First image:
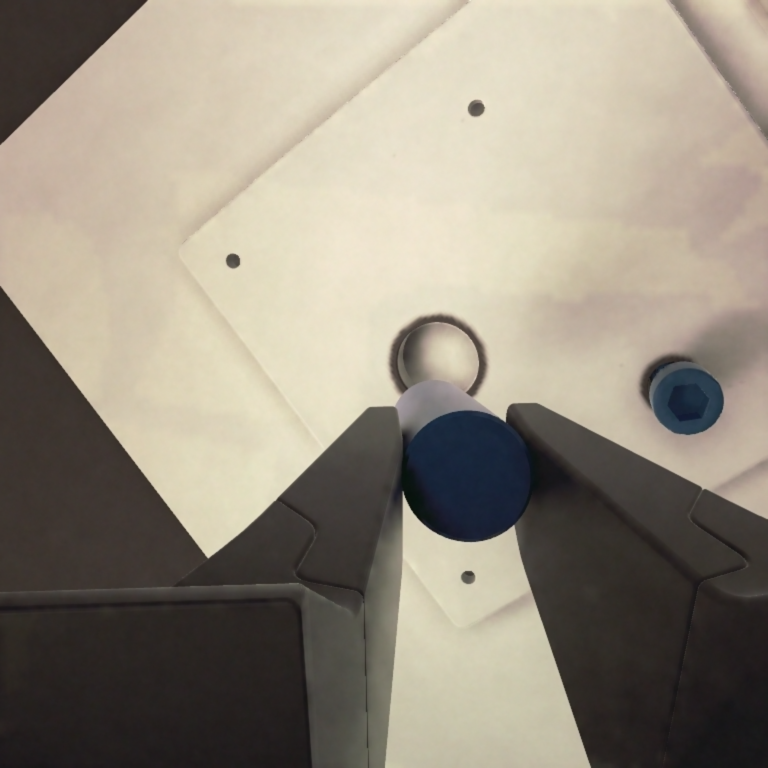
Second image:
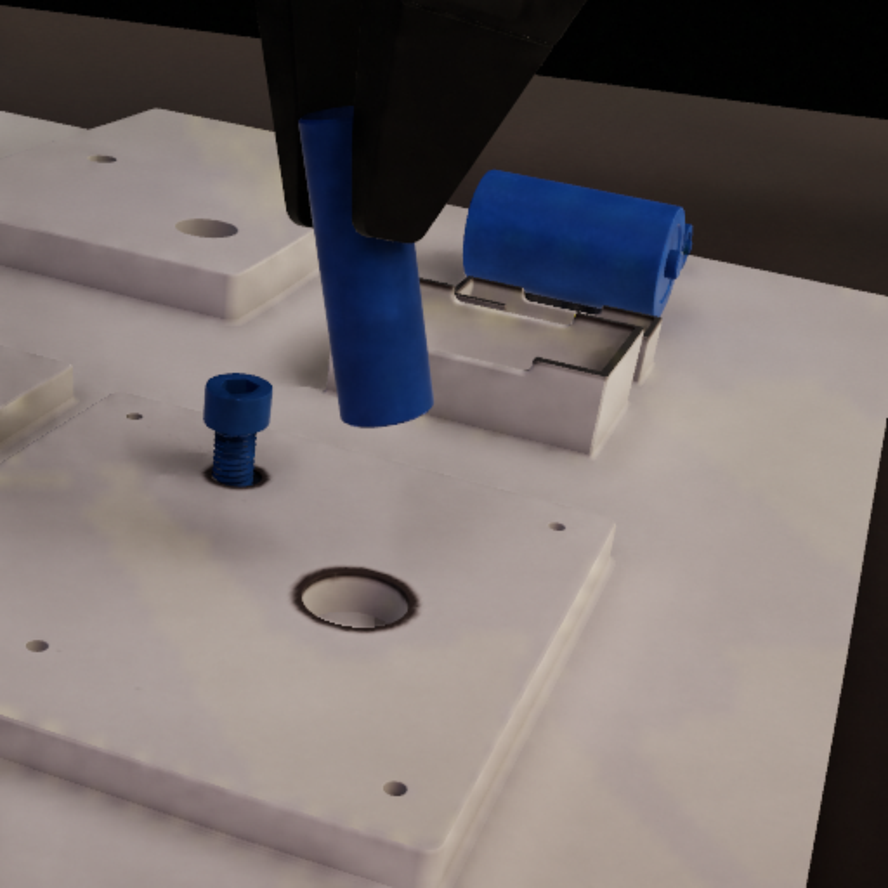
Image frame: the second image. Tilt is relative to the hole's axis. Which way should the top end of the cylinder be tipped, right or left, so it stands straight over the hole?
It should be tipped right.

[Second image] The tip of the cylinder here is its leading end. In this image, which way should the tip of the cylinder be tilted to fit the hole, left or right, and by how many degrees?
Left, 13 degrees

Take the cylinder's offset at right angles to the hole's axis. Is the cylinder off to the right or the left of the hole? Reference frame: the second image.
It's off to the right.

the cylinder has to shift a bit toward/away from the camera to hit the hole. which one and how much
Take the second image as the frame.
toward, 5.6 mm

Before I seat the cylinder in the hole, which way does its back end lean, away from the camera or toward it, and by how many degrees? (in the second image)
Away from the camera, by 5 degrees.

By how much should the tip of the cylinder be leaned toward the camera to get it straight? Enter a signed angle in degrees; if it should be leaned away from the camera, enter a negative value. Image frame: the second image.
-5°
